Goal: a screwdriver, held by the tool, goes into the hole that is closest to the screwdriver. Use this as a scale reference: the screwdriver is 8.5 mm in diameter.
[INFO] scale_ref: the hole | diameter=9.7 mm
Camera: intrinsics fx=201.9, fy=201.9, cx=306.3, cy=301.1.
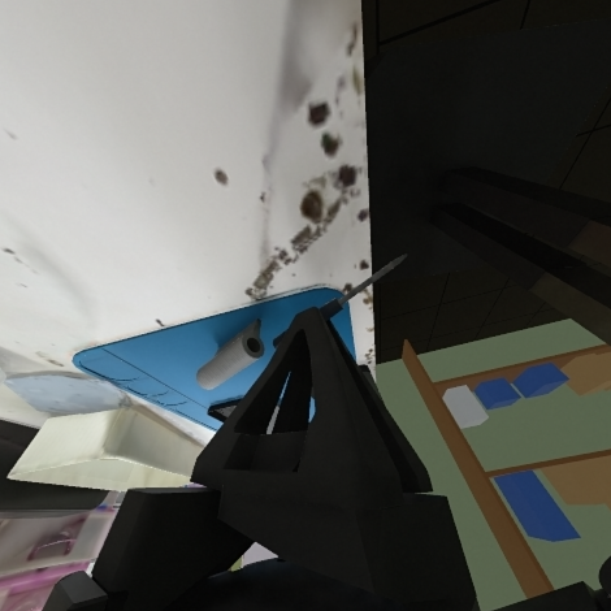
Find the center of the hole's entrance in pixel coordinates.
[253, 344]

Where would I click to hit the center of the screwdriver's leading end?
[276, 345]

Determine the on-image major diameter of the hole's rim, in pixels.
17 px

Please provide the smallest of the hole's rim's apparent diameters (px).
12 px

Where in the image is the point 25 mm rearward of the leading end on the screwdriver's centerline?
[308, 323]

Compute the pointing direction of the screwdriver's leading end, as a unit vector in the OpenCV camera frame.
[-0.77, 0.55, 0.31]

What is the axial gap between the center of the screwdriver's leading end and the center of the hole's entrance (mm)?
8 mm

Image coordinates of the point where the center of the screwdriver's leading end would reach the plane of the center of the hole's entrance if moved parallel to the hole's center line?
[267, 351]

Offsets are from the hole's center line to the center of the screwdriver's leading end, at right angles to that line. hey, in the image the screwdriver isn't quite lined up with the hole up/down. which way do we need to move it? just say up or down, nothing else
up

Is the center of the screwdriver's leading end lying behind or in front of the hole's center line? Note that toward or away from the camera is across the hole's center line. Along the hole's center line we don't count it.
Behind

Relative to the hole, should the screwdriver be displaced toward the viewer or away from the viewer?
Toward the viewer

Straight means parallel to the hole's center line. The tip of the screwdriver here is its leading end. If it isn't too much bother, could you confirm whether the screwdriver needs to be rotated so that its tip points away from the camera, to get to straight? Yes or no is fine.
Yes

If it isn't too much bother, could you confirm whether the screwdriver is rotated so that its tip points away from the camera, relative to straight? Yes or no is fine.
No

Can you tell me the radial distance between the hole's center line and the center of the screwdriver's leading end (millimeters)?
10 mm
